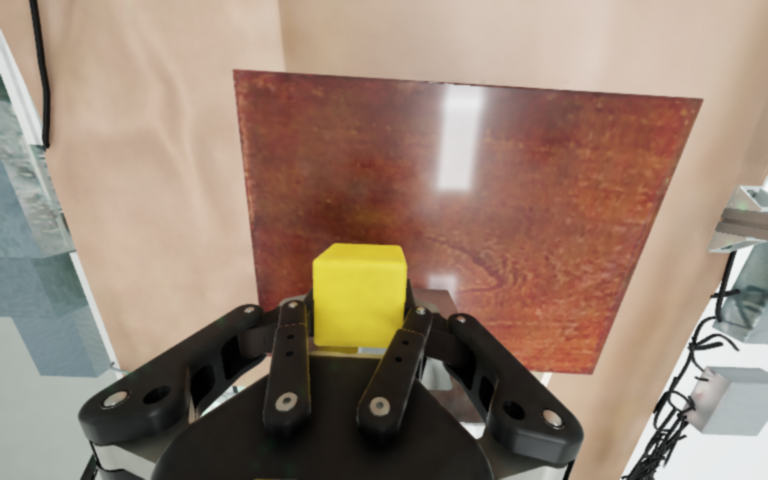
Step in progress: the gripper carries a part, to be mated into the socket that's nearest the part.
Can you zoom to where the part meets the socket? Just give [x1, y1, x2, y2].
[180, 160, 500, 480]
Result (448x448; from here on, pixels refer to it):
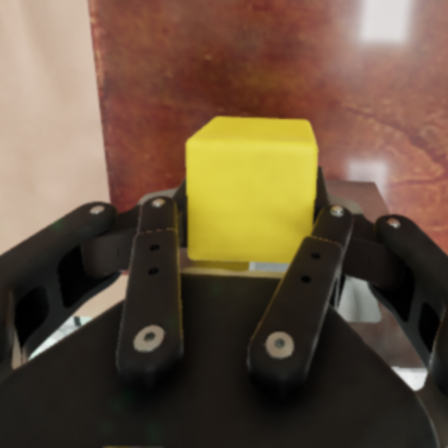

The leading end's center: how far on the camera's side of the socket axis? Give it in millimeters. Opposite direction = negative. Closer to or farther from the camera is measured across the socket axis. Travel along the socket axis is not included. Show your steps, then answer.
Leading end at (255, 231), socket at (308, 267)
Gap along the axis ≈ 5.9 mm
Pushed straight in, it lands at (255, 242)
Its miss has a component of 22.2 px farther from the camera
Scale that way ≈ 1.55 px/mm
Offset = 22.2 / 1.55 = 14.3 mm
So: -14.3

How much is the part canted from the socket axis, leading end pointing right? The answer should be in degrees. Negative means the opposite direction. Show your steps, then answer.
Leading end at (255, 231)
50 mm back along its center line: (257, 128)
If it were straight, that would be at (256, 132)
The difference has a component of 0.6 px left
At about 2.29 px/mm, that's 0.6 / 2.29 = 0.3 mm
Its tail end leans asin(0.3 / 50) = 0° that way
So: 0

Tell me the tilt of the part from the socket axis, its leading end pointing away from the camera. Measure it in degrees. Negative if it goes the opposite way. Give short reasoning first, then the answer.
If it were straight, the part would be seen about 53° from end-on
It's seen about 61° from end-on
Its tail end leans 61 - 53 = 8° farther from the camera, so its leading end points closer to the camera
So: -8
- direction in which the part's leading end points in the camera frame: [-0.04, 0.99, 0.16]
